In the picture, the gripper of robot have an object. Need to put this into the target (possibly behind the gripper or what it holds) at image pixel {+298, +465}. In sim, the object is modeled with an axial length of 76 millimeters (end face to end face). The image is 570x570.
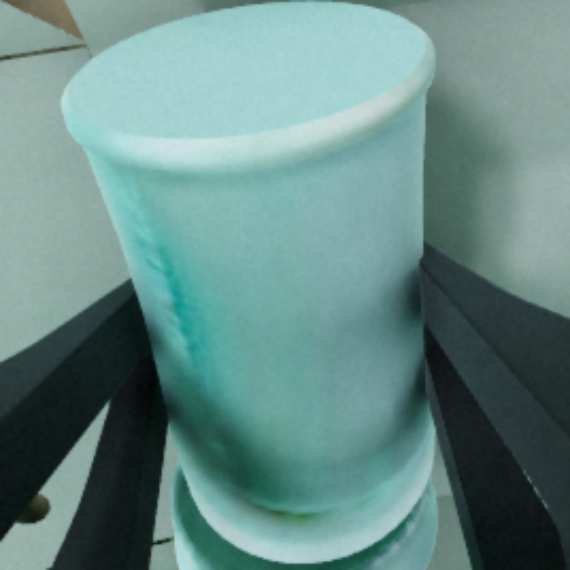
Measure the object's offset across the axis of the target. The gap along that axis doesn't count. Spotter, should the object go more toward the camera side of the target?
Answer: No
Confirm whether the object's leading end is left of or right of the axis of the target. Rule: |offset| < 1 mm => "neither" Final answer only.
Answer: right
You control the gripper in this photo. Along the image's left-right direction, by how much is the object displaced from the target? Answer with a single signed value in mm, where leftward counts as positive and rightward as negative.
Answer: -3 mm
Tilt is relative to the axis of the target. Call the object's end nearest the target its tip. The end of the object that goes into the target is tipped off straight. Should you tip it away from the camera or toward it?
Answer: toward
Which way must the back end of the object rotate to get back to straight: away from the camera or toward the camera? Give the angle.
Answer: Away from the camera, 10.5°
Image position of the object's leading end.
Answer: (308,430)
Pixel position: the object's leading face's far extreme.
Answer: (292,339)
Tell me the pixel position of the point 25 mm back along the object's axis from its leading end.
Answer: (292,332)
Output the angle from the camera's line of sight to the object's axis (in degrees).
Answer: 38.1
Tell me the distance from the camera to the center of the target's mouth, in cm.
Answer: 14.5 cm
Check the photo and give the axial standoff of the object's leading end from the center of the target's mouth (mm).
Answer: 10
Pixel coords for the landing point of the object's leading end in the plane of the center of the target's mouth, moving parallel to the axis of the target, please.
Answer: (314,475)
